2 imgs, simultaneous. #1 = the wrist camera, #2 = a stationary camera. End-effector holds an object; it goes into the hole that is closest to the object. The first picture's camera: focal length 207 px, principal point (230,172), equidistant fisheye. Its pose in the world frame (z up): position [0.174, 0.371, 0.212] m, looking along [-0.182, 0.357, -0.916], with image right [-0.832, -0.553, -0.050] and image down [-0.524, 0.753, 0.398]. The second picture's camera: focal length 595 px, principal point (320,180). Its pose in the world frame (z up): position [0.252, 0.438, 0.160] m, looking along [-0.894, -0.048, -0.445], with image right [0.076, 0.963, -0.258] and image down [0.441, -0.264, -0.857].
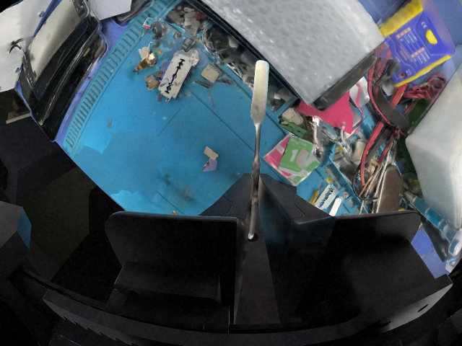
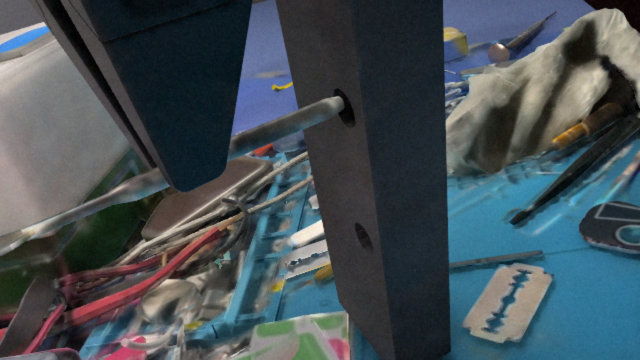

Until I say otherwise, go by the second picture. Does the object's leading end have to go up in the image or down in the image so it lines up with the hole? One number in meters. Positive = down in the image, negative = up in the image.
+0.002
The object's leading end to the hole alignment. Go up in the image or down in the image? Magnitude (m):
0.002 m down
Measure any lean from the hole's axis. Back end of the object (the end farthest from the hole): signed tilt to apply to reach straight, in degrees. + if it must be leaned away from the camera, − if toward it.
12°
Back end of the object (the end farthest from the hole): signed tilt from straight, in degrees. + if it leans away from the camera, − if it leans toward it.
-12°
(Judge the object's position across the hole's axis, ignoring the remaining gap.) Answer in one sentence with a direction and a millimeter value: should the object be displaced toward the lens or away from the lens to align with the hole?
It should be displaced 2 mm away from the lens.
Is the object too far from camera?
No
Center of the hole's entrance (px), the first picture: (250,236)
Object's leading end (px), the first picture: (250,237)
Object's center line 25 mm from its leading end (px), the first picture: (253,205)
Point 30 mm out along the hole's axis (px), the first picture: (264,198)
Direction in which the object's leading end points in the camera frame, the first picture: [-0.01, 0.89, 0.45]
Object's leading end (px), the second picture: (339,102)
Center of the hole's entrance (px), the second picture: (344,108)
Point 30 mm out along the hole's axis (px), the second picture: (229,158)
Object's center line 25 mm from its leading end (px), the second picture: (251,143)
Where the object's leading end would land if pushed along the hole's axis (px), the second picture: (343,101)
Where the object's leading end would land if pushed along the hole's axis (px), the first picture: (249,238)
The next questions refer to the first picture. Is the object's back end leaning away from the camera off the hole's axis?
No
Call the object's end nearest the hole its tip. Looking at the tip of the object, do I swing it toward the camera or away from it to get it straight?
Toward
